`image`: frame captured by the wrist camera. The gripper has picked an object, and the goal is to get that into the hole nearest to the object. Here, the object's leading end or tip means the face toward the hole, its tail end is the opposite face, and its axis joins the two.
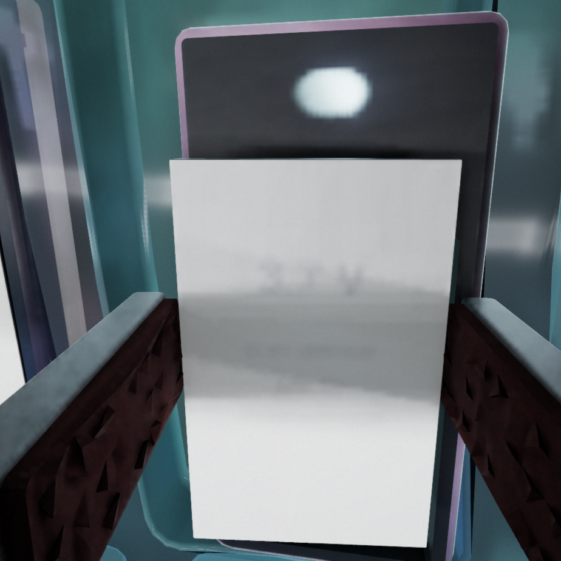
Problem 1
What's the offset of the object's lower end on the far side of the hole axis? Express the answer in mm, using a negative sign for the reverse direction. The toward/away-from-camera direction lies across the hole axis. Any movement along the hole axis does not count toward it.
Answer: -13.1
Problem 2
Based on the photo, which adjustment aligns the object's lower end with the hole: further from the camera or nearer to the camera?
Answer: further
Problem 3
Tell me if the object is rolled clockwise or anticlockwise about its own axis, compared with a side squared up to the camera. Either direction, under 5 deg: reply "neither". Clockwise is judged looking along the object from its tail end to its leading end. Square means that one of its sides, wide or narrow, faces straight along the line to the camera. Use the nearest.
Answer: neither
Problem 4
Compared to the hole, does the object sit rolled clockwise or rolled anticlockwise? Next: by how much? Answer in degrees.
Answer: 0 deg
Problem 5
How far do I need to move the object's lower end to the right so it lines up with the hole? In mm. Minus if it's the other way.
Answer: 4.2
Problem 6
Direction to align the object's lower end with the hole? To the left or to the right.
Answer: right
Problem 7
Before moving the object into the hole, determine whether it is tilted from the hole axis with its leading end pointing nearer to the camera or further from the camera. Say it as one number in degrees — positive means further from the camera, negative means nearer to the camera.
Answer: 2
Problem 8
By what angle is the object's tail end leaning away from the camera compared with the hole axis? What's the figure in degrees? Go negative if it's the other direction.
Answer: -2
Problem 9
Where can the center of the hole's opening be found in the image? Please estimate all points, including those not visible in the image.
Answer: x=326, y=407
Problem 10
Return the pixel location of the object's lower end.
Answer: x=310, y=359
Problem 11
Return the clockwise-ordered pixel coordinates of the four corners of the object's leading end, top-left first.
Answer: x=177, y=158, x=452, y=158, x=420, y=526, x=199, y=517
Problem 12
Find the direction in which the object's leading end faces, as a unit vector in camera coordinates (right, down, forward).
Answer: [0.05, -0.24, 0.97]
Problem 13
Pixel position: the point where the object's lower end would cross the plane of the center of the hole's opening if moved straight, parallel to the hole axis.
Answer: x=314, y=341
